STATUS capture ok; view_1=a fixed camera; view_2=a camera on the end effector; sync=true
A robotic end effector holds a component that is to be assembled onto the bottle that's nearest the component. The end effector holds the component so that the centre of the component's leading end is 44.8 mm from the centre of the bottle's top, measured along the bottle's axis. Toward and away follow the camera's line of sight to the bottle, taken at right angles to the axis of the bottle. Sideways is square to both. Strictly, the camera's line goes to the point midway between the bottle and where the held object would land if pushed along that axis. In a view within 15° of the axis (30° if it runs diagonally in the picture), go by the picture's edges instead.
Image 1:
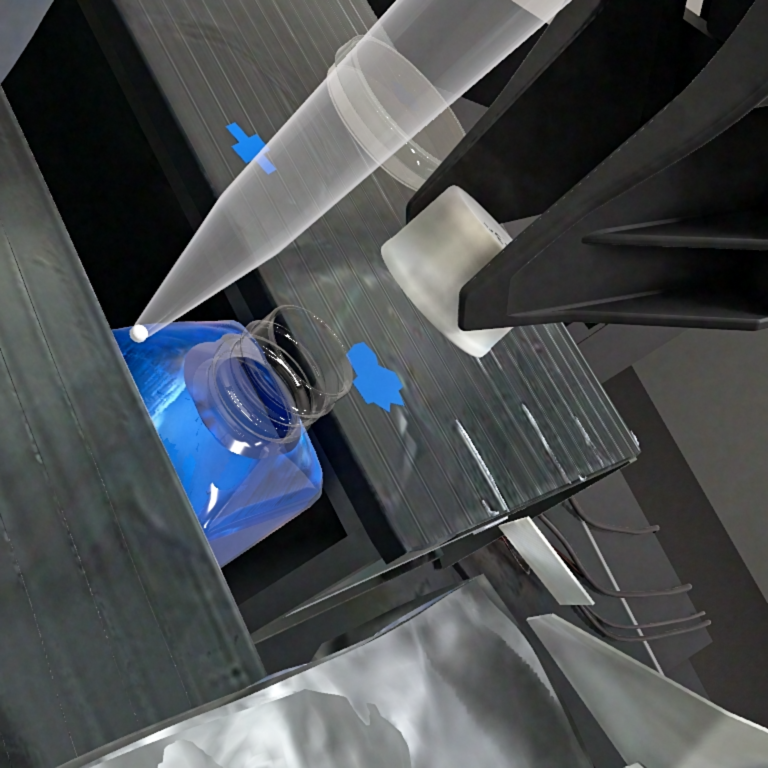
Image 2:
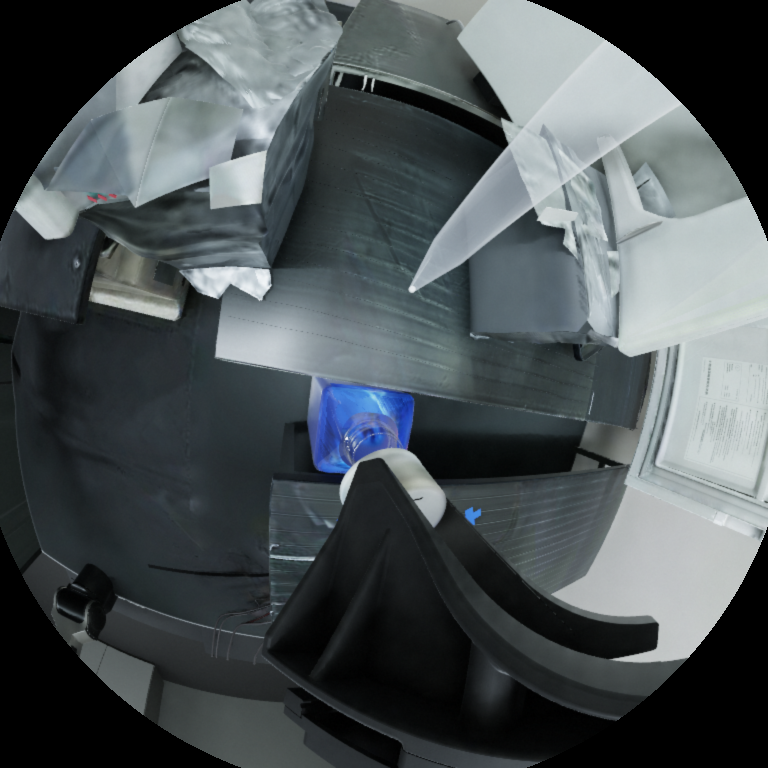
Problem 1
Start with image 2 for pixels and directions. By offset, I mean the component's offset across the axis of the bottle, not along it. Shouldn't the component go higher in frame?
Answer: No
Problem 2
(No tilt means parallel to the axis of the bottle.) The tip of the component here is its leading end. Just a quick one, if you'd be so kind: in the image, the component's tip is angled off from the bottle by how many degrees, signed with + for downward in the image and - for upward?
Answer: -13°
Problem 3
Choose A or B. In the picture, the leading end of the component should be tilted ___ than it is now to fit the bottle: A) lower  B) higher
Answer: A
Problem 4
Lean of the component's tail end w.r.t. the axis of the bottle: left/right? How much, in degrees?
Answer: right, 6 degrees
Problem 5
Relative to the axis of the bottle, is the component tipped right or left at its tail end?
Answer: right
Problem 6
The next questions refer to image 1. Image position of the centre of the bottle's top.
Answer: (313, 349)
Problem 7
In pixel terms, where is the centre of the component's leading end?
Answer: (432, 301)
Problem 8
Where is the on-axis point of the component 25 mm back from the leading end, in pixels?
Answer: (501, 238)
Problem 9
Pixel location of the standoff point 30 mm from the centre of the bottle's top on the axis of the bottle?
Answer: (380, 294)
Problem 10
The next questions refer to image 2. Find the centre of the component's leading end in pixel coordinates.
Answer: (382, 484)
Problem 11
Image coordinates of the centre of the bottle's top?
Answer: (378, 457)
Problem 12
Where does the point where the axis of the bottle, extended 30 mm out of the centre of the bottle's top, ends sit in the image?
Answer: (394, 477)
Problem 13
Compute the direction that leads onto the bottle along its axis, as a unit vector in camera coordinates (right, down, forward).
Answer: [-0.30, -0.13, 0.95]
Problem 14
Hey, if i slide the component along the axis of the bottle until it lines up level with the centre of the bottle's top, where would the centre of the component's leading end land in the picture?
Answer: (360, 450)
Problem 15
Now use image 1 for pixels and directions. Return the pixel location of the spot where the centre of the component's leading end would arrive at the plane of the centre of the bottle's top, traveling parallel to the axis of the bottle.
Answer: (324, 385)
